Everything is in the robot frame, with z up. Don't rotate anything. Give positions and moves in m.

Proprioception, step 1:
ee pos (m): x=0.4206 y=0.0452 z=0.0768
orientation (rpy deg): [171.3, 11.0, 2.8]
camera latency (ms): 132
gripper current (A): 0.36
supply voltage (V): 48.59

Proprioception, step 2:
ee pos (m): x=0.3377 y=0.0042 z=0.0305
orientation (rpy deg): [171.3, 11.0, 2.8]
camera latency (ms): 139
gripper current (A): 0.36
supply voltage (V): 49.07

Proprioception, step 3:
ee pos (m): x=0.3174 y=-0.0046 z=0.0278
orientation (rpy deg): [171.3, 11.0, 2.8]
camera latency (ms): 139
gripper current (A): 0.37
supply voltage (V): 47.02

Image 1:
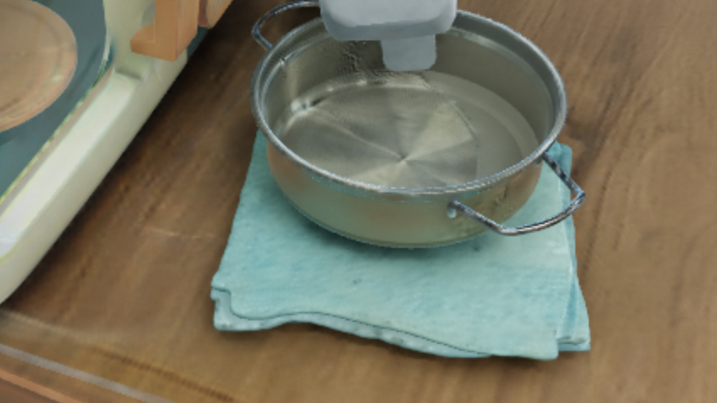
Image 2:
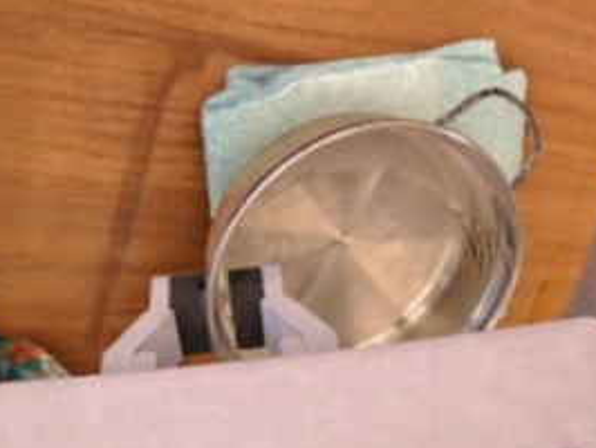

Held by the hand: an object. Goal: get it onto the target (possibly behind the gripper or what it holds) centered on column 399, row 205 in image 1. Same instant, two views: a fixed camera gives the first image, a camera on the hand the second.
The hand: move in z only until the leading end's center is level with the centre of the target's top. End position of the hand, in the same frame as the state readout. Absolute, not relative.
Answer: x=0.3174 y=-0.0046 z=0.0224
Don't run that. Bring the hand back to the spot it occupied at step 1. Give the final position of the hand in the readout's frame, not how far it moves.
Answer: x=0.4206 y=0.0452 z=0.0768
